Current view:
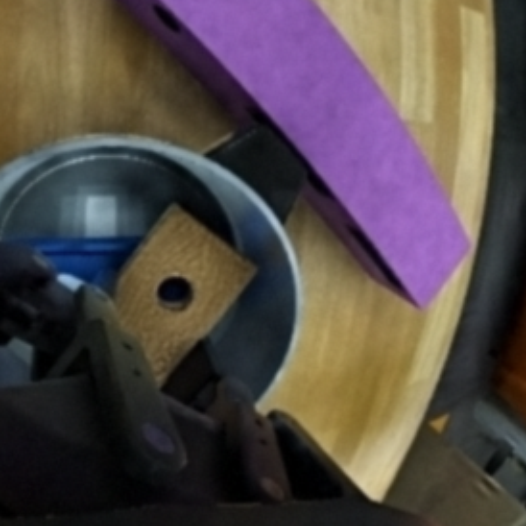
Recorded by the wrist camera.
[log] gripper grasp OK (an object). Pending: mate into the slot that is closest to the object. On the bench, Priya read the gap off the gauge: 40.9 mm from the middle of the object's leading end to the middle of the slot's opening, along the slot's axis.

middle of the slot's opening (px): (291, 154)
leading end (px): (216, 234)
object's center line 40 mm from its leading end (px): (152, 316)
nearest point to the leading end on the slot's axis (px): (216, 234)
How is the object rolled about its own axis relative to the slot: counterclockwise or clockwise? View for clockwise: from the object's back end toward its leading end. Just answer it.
counterclockwise
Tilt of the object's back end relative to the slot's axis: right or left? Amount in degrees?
right, 6.7 deg
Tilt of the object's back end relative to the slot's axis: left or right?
right
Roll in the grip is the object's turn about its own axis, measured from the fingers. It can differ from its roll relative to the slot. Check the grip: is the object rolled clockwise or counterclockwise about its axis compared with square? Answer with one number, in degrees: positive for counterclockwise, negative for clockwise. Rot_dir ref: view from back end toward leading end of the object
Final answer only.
1.4
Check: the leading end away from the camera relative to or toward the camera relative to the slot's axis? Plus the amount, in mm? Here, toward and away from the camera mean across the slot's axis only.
Unclear from this view: probably between 1.0 mm away and 13.0 mm away. A closer look or another angle would help.
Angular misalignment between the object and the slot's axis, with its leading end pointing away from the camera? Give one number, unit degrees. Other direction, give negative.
0.9
